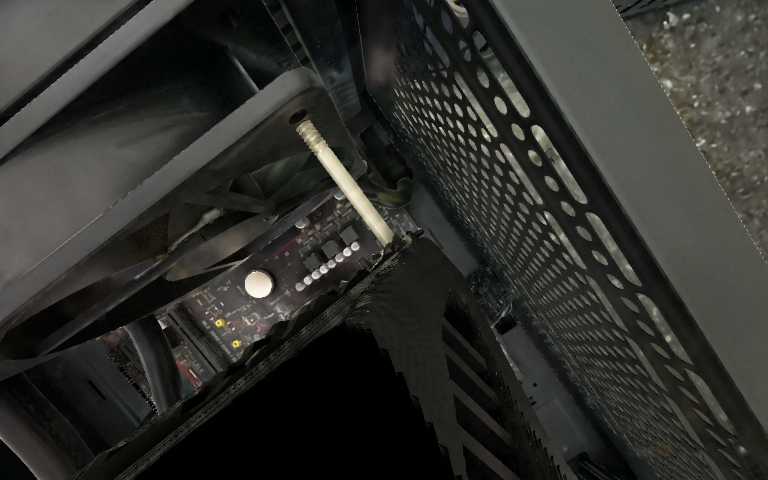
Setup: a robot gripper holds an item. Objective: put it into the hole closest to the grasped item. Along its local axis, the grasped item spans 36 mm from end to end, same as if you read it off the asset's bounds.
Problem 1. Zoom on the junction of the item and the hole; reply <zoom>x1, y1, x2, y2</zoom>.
<zoom>270, 80, 440, 250</zoom>
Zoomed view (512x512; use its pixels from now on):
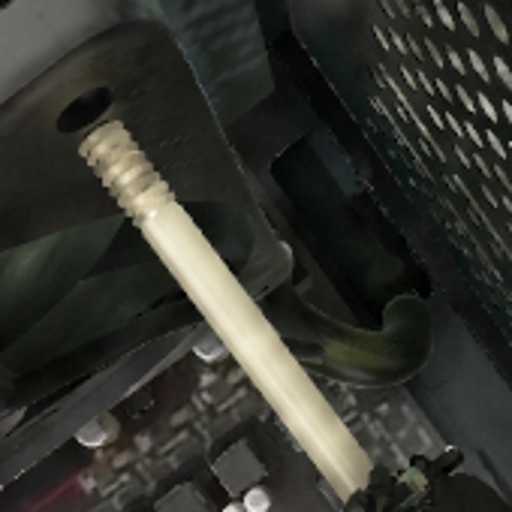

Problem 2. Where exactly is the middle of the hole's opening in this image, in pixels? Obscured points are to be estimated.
(85, 109)

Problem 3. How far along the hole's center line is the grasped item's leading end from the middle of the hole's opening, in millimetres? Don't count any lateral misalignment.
0.4 mm

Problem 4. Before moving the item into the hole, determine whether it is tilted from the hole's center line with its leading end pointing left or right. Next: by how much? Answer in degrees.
Left, 0.7 deg

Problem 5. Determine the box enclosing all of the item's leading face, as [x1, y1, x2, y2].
[74, 114, 118, 149]

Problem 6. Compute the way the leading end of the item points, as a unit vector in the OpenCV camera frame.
[-0.60, -0.80, -0.10]

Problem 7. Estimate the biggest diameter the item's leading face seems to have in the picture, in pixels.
53 px

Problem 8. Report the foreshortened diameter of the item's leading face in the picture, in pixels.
20 px

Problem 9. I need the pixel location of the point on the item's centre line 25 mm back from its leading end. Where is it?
(325, 438)

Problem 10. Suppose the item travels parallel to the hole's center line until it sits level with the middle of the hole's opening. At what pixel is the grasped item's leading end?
(92, 127)

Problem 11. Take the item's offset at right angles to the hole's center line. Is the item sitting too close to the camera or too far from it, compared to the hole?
Too far

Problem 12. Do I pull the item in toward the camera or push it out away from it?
Pull it in toward the camera, 2.9 mm.

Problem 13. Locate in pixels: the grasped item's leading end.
(96, 132)
